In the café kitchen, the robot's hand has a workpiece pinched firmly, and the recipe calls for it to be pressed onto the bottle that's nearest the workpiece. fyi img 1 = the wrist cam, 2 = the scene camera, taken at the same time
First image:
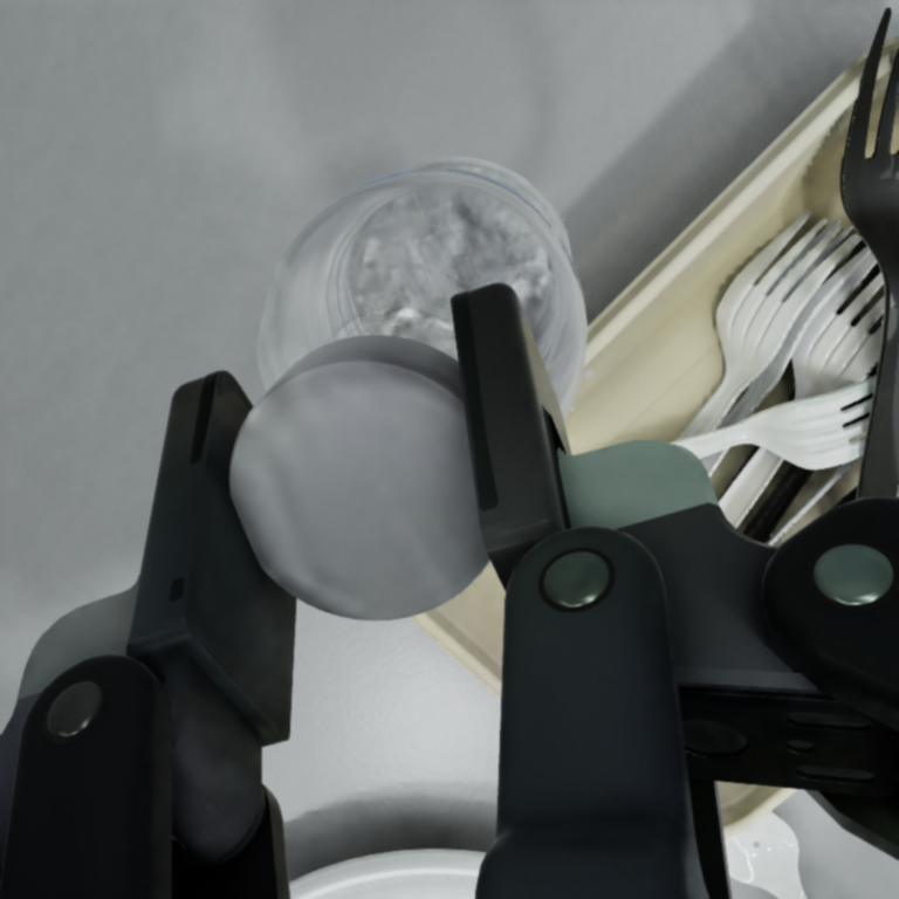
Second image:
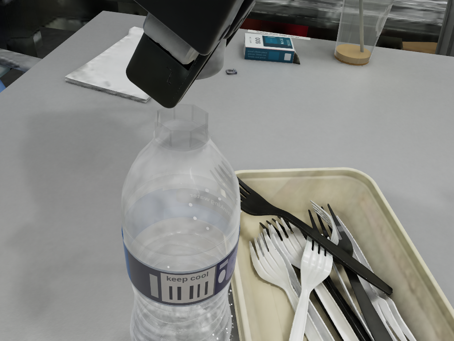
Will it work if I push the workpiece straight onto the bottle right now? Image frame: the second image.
No. Swing the workpiece's tail end 3 degrees to the far side, pivoting on its leading end. Shift the workpiece 1.5 mm left and 1.1 mm to the near side. Then guide it straight on.
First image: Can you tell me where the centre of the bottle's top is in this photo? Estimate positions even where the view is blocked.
(392, 406)
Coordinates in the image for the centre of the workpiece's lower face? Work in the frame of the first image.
(382, 459)
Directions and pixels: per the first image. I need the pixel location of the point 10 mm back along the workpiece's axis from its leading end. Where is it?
(369, 491)
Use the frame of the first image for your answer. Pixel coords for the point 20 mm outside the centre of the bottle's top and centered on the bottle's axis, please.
(372, 444)
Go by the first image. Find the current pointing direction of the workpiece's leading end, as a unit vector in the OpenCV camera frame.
[0.08, -0.32, 0.94]
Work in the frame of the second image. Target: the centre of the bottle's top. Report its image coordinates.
(182, 117)
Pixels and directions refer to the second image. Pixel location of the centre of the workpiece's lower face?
(186, 61)
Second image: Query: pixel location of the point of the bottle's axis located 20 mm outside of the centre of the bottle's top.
(182, 74)
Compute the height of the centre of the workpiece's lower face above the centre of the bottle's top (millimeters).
24.9
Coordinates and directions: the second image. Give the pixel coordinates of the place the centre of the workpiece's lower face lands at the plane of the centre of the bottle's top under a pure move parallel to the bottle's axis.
(185, 116)
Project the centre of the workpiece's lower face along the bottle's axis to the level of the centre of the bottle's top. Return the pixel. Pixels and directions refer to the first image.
(405, 408)
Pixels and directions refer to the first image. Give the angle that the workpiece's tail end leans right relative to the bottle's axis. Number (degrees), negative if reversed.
-1
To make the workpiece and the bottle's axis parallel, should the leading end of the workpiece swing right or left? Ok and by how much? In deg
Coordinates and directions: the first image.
1 degree left
